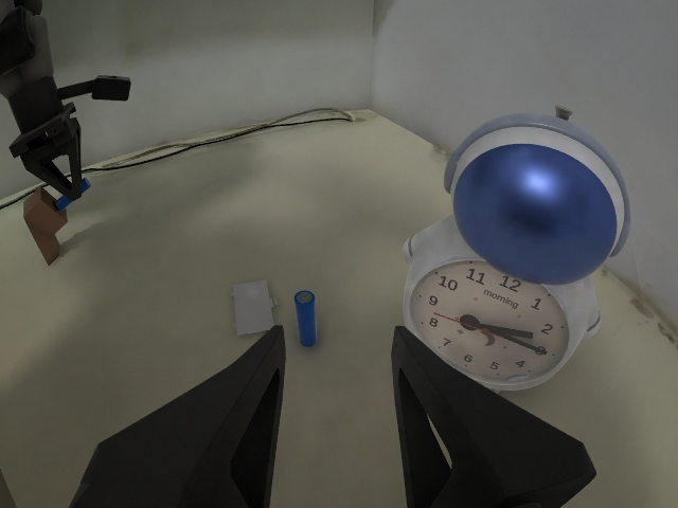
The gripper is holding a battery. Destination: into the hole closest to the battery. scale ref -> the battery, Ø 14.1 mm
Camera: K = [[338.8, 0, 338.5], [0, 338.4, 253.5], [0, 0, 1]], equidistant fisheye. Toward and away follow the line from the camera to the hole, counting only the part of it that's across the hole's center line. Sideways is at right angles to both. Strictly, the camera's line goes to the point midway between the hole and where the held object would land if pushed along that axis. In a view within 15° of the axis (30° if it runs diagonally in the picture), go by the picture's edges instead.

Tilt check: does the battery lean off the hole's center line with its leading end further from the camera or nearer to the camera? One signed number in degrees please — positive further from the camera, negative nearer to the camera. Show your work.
If it were straight, the battery would be seen about 68° from end-on
It's seen about 68° from end-on
Its tail end leans 68 - 68 = 0°
Answer: 0
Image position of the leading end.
[58, 206]
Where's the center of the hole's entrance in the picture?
[56, 205]
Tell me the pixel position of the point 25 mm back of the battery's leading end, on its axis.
[73, 193]
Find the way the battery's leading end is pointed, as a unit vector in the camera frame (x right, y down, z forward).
[-0.80, 0.55, -0.22]
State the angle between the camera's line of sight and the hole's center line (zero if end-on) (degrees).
67
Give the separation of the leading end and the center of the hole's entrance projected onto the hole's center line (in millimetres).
3.6
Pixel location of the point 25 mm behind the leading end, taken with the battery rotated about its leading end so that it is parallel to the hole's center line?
[72, 193]
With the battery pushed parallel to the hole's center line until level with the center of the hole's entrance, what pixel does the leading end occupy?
[56, 208]
